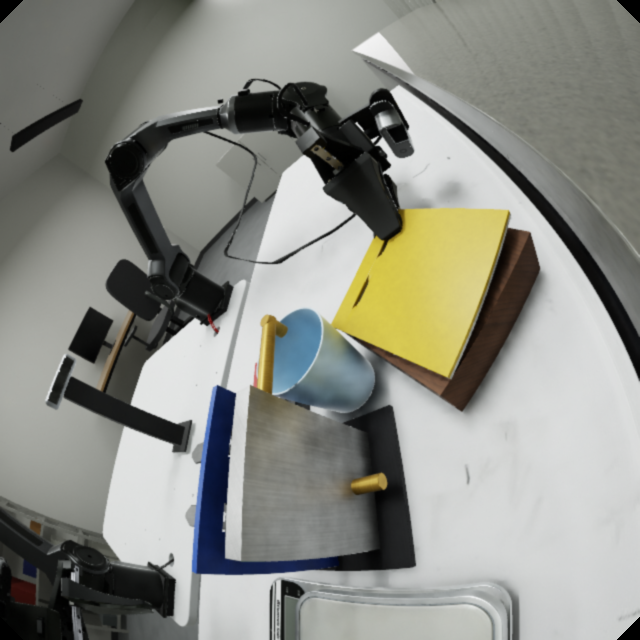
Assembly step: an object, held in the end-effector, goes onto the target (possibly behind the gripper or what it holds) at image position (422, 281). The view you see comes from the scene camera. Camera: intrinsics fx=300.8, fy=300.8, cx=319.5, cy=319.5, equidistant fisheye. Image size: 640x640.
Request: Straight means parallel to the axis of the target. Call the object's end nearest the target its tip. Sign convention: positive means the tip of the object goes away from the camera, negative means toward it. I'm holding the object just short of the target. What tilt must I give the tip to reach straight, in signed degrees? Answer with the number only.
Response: -3

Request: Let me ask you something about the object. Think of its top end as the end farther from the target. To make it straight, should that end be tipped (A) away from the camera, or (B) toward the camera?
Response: A

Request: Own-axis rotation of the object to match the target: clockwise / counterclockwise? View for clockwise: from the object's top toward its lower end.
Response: Clockwise

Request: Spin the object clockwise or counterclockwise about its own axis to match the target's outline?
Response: Clockwise

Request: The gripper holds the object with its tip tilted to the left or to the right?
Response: The tip is tilted to the right.

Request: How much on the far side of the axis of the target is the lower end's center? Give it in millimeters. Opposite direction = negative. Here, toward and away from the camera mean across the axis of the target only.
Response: -0.8

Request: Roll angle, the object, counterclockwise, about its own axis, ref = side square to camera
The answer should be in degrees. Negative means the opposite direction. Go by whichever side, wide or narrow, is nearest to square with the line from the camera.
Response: +26

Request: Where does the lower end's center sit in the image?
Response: [416, 276]

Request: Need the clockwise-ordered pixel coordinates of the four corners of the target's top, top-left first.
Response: [406, 213], [531, 231], [440, 396], [330, 323]

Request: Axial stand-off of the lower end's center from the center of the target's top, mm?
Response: 8.9 mm

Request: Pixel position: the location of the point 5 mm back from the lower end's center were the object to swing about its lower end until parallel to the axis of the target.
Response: [413, 272]

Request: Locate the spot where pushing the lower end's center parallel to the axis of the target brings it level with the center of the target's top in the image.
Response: [421, 283]
